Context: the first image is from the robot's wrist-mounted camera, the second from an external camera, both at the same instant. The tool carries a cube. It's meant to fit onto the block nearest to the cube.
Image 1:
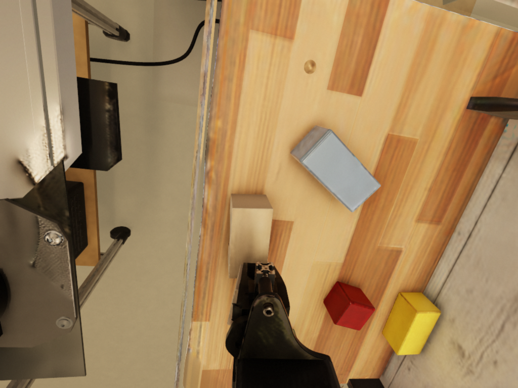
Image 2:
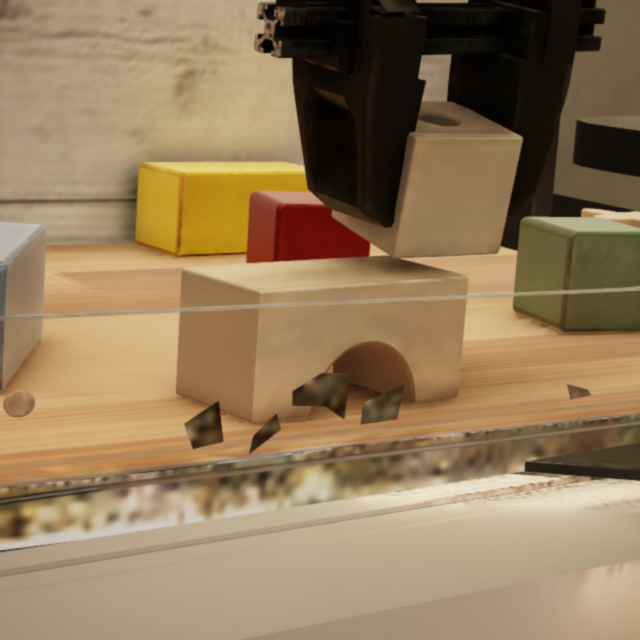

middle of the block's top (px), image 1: (250, 245)
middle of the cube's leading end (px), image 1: (255, 283)
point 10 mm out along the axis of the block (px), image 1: (251, 253)
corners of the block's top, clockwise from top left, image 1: (232, 208), (273, 208), (265, 278), (228, 279)
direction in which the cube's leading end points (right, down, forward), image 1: [0.04, -0.31, 0.95]
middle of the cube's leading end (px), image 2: (414, 236)
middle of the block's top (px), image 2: (328, 271)
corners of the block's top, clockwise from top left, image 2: (179, 266), (387, 254), (472, 275), (260, 290)
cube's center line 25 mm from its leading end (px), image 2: (432, 134)
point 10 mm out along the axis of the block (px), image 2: (331, 226)
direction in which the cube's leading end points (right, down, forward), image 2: [-0.15, 0.92, 0.35]
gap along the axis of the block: 6.0 mm
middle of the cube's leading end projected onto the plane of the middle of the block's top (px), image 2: (412, 260)
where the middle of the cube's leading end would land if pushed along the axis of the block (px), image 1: (254, 278)

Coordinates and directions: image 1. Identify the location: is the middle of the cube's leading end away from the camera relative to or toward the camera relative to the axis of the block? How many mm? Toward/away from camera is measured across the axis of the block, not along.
away, 30.7 mm

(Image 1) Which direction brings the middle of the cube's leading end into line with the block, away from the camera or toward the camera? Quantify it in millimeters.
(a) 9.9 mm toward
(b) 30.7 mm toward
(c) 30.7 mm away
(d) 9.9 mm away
b

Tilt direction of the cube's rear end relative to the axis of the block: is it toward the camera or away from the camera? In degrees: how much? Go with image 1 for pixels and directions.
toward, 5°

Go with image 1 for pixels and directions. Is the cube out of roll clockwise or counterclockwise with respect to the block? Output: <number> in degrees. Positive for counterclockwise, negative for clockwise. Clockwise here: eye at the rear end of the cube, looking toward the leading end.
-8

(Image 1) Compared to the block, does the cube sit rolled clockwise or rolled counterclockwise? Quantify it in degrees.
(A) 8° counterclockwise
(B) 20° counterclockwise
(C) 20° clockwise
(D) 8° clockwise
D

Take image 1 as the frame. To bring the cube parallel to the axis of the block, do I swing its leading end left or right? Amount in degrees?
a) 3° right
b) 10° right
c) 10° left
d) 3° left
c

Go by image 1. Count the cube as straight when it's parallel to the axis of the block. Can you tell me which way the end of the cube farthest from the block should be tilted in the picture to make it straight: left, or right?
Right
